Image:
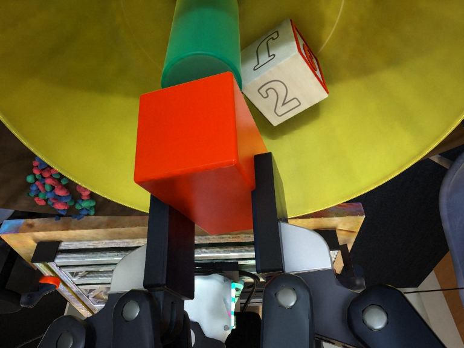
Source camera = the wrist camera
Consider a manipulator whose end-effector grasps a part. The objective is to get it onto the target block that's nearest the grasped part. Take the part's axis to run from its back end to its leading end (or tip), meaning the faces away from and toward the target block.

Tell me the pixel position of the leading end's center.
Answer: [217, 131]

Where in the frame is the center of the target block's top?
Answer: [201, 89]

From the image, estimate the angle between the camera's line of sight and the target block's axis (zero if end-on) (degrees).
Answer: 37°

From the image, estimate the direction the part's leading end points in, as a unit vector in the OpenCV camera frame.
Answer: [-0.06, -0.91, 0.42]

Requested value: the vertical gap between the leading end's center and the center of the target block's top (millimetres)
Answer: 8.5 mm

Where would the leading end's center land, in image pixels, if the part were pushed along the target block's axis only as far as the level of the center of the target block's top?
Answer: [217, 115]

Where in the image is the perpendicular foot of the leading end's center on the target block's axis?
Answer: [200, 105]

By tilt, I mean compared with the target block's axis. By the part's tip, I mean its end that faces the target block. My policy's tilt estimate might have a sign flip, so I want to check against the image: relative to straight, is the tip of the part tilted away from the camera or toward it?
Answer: The tip is tilted toward the camera.

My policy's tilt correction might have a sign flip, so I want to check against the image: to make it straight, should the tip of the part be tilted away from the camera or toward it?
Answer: The tip should be tilted away from the camera.

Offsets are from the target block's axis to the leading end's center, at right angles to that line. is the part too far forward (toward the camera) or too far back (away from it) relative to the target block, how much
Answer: too far back, 11.6 mm

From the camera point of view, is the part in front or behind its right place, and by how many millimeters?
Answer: Behind, 11.6 mm

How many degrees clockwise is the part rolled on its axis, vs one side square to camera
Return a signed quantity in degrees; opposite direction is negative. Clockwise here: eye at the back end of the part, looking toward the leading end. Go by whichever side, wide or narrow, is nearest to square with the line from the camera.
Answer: -17

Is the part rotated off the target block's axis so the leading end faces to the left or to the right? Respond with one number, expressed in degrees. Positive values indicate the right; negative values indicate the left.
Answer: -3

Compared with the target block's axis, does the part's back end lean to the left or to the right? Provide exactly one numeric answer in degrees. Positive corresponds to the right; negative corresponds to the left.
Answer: 3
